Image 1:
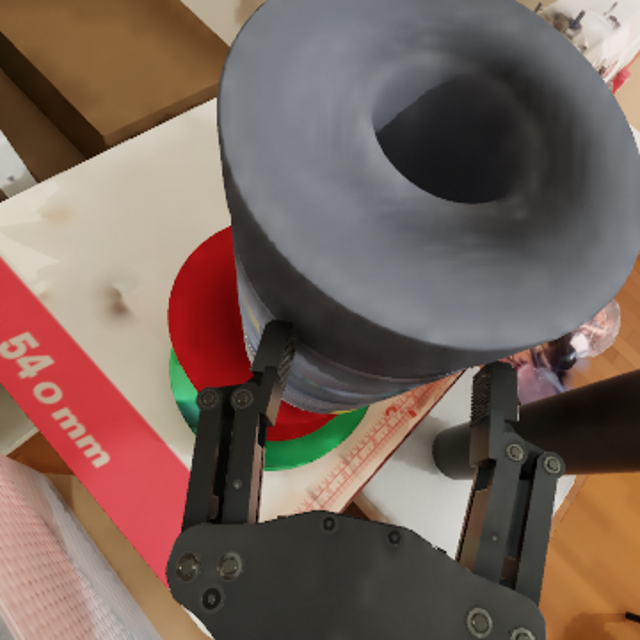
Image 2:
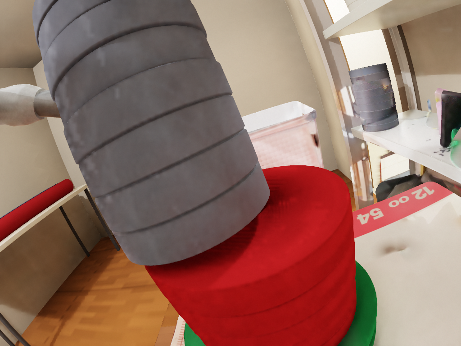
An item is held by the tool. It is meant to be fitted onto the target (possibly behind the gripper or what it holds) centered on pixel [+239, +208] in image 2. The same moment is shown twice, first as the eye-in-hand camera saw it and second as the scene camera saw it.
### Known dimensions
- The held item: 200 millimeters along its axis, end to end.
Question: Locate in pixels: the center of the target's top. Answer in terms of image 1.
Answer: [287, 310]

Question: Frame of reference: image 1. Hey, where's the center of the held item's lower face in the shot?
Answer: [328, 330]

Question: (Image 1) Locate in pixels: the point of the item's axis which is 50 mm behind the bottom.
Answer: [342, 308]

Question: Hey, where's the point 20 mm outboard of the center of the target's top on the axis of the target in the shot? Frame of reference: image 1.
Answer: [290, 298]

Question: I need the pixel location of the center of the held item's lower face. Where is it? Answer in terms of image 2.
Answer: [195, 218]

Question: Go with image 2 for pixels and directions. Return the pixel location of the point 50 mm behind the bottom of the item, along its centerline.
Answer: [168, 160]

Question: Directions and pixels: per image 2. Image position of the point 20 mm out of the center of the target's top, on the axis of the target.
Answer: [231, 186]

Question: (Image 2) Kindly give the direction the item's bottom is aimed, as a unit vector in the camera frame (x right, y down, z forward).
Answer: [0.38, 0.90, 0.21]

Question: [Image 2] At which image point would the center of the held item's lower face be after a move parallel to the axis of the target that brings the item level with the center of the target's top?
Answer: [199, 225]

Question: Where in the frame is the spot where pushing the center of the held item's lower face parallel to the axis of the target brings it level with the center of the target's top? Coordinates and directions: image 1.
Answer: [326, 333]

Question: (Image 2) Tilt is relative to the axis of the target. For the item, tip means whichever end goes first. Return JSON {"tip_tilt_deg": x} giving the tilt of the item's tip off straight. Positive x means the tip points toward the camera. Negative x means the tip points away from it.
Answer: {"tip_tilt_deg": 4}

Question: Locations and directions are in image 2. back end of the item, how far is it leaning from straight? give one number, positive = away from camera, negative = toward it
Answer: +4°

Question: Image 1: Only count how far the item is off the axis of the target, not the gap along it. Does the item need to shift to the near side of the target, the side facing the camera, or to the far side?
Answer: far

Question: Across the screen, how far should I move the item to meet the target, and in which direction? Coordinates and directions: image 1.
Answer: 33.9 mm to the left

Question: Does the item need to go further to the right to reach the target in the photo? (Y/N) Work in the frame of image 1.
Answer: N
